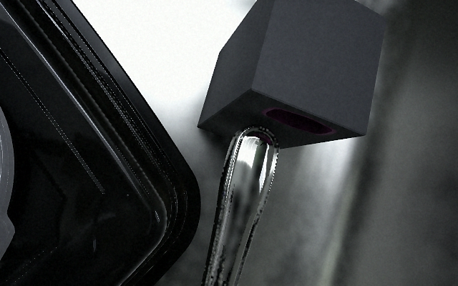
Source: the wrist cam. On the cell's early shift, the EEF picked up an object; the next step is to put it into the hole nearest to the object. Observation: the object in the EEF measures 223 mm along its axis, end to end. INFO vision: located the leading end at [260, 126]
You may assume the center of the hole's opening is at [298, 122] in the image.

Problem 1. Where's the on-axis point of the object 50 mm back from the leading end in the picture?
[227, 254]
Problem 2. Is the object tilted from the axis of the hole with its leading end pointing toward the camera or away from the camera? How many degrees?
away, 4°
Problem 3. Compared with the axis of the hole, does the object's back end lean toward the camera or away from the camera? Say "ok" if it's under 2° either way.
toward
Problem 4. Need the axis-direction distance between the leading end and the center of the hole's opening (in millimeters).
2.1 mm
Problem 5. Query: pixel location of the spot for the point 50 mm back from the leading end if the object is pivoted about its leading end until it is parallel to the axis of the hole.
[228, 253]
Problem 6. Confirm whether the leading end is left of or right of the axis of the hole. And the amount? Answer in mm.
left, 13.5 mm
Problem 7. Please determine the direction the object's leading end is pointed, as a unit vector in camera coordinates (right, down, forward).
[0.27, -0.93, 0.25]
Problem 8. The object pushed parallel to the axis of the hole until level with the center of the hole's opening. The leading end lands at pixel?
[262, 121]
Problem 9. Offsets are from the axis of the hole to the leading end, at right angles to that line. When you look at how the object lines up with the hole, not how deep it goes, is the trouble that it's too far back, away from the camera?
Yes
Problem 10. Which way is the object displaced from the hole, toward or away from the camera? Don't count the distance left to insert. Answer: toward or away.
away
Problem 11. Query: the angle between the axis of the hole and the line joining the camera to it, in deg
72°
